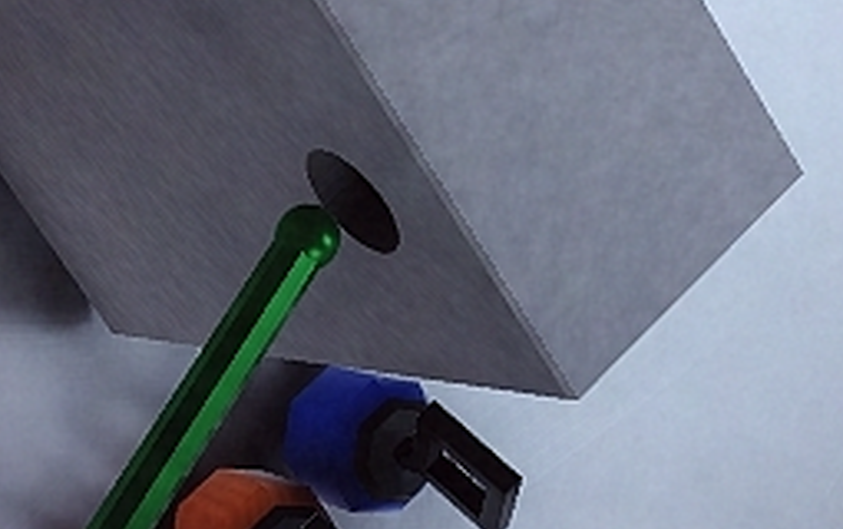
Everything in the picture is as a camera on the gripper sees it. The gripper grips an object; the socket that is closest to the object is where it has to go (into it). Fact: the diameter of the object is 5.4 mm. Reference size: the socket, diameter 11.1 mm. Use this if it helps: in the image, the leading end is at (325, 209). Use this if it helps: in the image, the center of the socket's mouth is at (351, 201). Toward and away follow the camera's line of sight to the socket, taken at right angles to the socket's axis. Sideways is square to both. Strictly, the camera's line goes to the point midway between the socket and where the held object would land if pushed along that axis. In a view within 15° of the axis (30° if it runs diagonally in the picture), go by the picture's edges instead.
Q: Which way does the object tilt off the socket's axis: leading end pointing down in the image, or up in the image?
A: up

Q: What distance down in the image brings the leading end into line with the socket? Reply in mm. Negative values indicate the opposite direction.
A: 0.9

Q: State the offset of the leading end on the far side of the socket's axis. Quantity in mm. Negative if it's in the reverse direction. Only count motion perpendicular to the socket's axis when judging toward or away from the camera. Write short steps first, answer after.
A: Leading end at (325, 209), socket at (351, 201)
Gap along the axis ≈ 6.2 mm
Pushed straight in, it lands at (379, 163)
Its miss has a component of 46.0 px towards the camera
Scale that way ≈ 4.78 px/mm
Offset = 46.0 / 4.78 = 9.6 mm
=> -9.6

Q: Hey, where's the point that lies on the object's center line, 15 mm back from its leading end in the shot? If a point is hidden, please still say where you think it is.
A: (223, 368)

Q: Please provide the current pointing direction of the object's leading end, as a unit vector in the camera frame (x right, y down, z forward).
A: [0.49, -0.78, 0.39]

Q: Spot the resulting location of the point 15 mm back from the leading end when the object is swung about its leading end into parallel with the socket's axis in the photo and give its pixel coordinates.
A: (187, 329)
